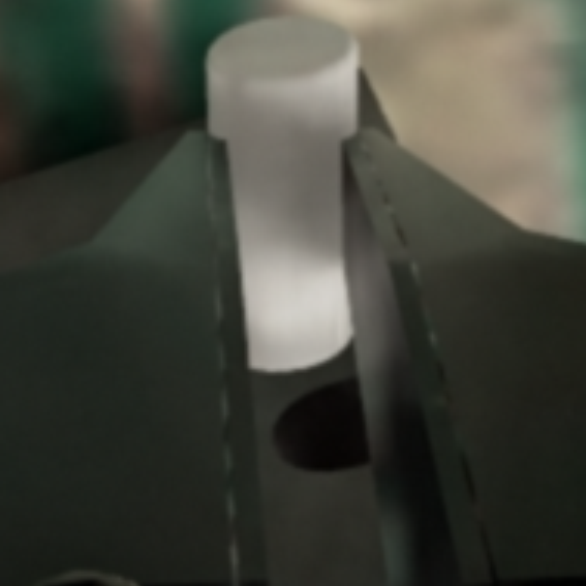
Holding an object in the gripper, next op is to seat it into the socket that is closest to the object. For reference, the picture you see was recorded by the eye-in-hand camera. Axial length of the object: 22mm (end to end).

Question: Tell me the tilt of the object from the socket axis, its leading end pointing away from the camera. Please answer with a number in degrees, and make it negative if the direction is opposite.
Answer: 2
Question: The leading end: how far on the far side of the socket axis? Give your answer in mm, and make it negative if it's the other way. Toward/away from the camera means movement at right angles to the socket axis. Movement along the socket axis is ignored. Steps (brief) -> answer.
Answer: Leading end at (285,334), socket at (351,420)
Gap along the axis ≈ 10.2 mm
Pushed straight in, it lands at (323,451)
Its miss has a component of 21.0 px nearer to the camera
Scale that way ≈ 8.99 px/mm
Offset = 21.0 / 8.99 = 2.3 mm
So: -2.3
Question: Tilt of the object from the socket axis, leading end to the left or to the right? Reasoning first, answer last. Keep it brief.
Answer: Leading end at (285,334)
20 mm back along its center line: (265,76)
If it were straight, that would be at (203,84)
The difference has a component of 61.6 px to the right
At about 15.8 px/mm, that's 61.6 / 15.8 = 3.9 mm
Its tail end leans asin(3.9 / 20) = 11° that way, so its leading end points to the left
So: Left
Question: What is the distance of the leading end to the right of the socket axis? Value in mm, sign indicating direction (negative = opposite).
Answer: -2.5
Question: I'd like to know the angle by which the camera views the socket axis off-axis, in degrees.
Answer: 53
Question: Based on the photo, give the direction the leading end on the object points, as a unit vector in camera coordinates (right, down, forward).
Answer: [0.08, 0.89, 0.44]
